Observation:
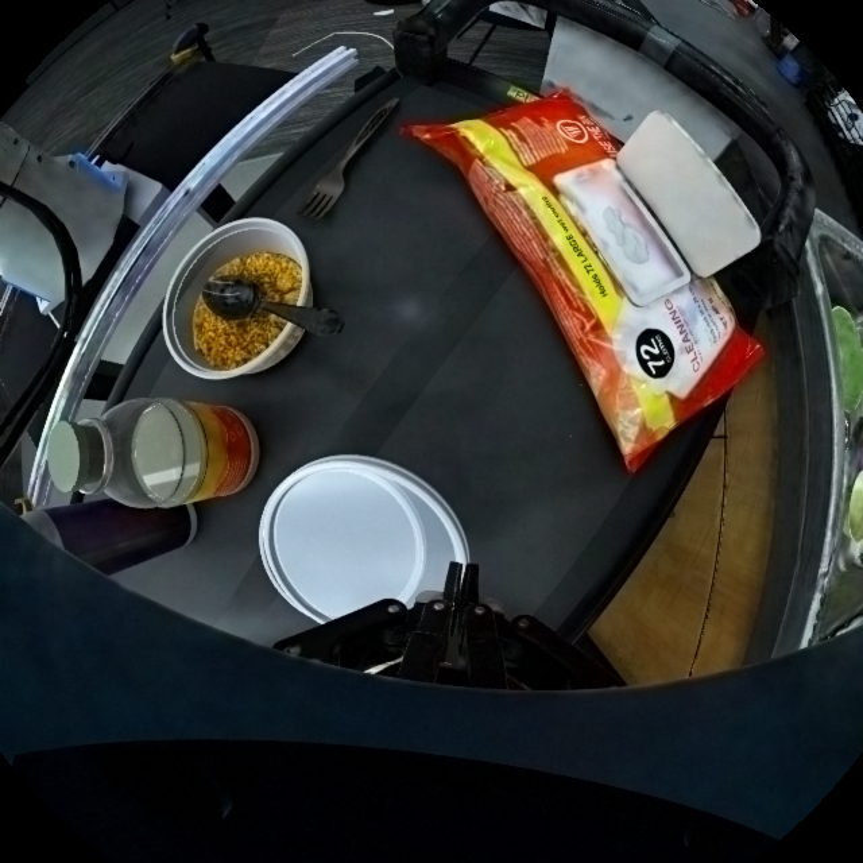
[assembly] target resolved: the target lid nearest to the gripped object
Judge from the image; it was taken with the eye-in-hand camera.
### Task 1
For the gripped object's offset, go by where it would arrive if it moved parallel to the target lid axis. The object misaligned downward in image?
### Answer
No
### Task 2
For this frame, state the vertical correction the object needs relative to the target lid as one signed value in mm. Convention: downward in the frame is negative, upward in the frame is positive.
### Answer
-7.8 mm
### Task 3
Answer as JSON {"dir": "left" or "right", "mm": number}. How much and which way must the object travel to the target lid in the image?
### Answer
{"dir": "left", "mm": 24.7}
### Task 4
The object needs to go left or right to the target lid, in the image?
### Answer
Left
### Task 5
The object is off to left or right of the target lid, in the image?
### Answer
Right
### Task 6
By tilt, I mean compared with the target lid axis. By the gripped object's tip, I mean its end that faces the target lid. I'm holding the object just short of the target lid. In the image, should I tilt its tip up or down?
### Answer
Down
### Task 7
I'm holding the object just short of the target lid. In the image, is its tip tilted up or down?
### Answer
Up
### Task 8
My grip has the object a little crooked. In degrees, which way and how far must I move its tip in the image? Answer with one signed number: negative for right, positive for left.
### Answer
7°
